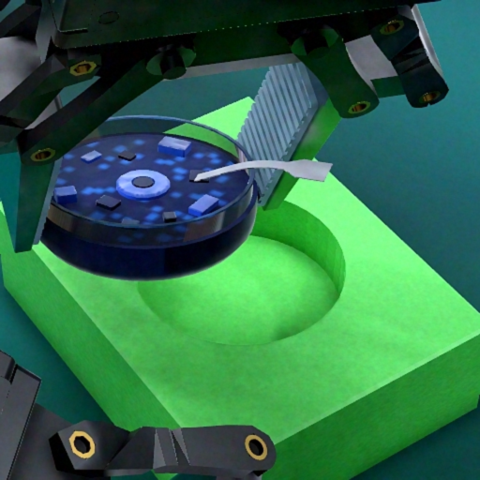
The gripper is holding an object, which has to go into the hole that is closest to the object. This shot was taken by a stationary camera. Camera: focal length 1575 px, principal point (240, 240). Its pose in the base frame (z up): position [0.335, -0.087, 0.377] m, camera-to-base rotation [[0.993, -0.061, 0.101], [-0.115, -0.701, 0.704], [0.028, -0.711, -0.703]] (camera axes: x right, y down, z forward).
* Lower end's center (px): (143, 228)
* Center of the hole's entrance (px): (239, 264)
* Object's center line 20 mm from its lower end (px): (143, 168)
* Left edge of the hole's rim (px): (132, 263)
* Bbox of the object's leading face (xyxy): [40, 176, 244, 285]
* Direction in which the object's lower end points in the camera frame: [-0.03, 0.84, 0.54]
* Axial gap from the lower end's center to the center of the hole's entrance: 32.3 mm
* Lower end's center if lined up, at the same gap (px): (242, 189)
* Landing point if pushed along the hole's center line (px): (144, 303)
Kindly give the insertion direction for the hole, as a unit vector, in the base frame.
[0.00, 0.00, -1.00]
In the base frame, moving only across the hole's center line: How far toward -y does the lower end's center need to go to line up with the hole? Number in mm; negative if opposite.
-14.0
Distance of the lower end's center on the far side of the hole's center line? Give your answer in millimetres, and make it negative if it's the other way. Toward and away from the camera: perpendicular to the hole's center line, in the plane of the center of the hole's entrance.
-17.0
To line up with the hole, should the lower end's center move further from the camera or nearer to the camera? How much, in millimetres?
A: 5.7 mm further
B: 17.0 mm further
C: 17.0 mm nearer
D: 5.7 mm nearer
B
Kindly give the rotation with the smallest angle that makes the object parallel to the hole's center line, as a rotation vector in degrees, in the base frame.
[12, -2, 0]
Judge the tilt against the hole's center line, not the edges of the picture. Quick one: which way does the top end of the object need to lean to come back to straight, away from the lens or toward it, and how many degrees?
Toward the lens, 12°
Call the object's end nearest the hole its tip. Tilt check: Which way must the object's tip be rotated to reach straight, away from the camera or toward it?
The tip must be rotated 12° away from the camera.
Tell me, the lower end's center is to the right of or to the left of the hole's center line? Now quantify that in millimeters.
29.2 mm left
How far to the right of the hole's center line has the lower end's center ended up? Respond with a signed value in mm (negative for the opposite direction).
-29.2
